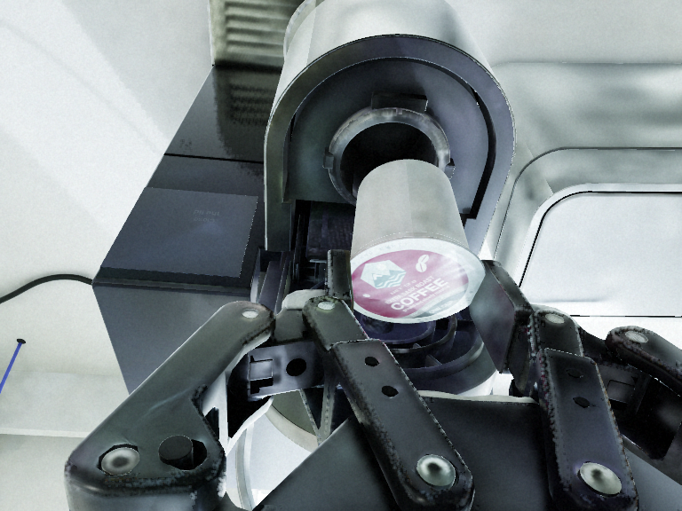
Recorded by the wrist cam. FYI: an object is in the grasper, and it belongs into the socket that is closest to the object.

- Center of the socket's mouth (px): (388, 168)
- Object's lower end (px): (404, 194)
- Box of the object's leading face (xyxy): [357, 158, 451, 225]
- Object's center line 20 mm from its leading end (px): (407, 231)
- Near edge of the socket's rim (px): (382, 123)
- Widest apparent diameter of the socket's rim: 99 px
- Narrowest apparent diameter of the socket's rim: 84 px
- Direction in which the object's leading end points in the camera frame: [0.03, -0.78, 0.63]
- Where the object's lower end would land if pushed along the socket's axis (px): (397, 148)

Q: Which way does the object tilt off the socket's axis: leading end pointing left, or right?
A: Right

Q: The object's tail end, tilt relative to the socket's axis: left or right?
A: Left

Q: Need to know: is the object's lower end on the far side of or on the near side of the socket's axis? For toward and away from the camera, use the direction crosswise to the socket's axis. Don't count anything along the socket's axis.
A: Near side

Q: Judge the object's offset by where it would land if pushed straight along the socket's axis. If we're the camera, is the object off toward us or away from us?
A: toward us

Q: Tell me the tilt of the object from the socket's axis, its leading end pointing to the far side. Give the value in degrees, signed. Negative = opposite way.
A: -9

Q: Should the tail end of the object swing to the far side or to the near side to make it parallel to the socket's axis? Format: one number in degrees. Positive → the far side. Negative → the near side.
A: -9

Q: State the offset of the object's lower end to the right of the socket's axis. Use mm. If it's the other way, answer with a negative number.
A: +5
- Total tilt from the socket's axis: 10 degrees
